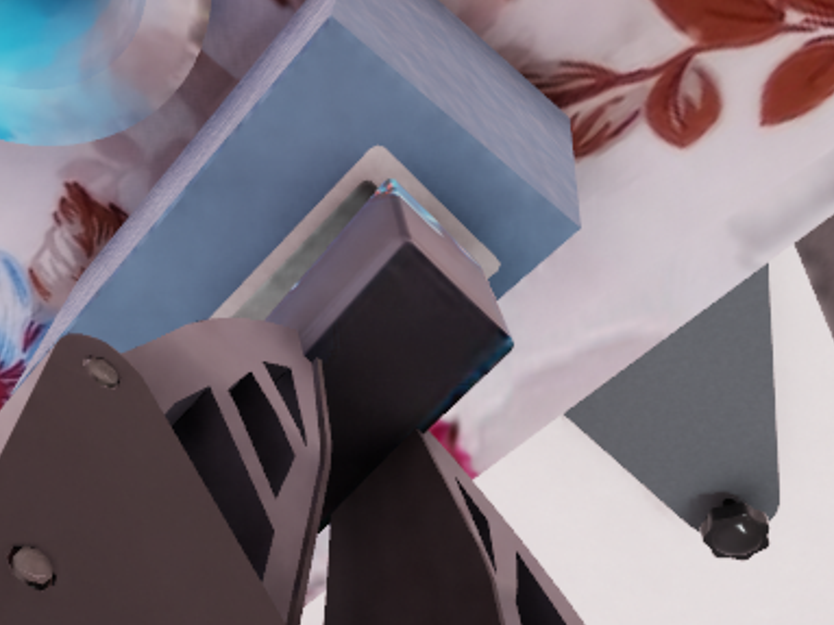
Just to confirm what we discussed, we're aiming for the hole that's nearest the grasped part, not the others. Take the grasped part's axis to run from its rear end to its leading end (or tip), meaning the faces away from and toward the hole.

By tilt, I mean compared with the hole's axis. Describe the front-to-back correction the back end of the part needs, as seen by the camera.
Leaning away from the camera

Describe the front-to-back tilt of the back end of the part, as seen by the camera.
Leaning toward the camera

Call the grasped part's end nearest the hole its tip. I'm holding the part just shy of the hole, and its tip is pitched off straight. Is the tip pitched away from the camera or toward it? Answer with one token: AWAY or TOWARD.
AWAY

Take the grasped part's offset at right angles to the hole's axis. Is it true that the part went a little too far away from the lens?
No

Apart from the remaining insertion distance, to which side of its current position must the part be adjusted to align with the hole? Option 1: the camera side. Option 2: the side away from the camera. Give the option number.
2

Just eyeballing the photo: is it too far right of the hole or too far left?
It's too far right.

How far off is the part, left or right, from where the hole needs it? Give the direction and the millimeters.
2.7 mm right

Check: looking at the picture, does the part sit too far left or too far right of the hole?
Too far right

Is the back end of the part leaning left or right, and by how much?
Right, 7°
